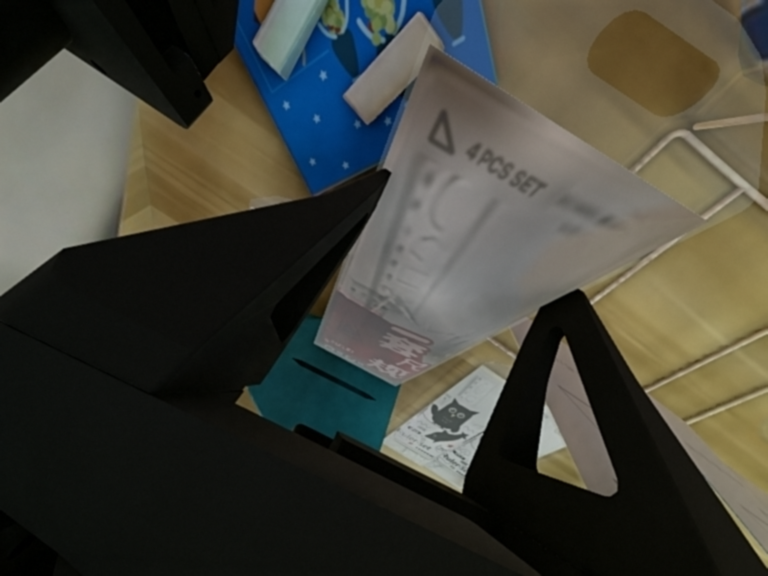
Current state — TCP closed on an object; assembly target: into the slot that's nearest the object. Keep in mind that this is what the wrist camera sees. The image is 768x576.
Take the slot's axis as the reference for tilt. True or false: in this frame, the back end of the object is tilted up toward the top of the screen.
False
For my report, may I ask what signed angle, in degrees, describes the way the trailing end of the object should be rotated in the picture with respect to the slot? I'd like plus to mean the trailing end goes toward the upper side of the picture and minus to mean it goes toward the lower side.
+3°
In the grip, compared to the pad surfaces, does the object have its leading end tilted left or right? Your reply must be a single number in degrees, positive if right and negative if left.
+2
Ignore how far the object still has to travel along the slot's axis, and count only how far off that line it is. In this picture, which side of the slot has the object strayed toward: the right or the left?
It has strayed toward the right.
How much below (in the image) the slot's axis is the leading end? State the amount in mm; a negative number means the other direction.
-11.8
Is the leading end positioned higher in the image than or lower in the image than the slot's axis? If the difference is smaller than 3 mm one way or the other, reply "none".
Higher
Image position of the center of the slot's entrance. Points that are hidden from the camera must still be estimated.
[334, 379]
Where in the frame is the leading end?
[355, 365]
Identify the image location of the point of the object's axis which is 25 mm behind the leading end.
[362, 357]
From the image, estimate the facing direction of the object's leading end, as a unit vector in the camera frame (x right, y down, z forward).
[-0.33, 0.49, 0.81]
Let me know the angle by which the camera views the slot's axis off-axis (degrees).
17
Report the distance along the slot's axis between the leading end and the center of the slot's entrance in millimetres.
Unclear from this far: about 0 to 21 mm. A closer look would help.
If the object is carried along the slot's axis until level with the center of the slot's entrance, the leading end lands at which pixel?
[352, 368]
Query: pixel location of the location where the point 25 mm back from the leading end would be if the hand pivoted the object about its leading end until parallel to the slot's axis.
[362, 356]
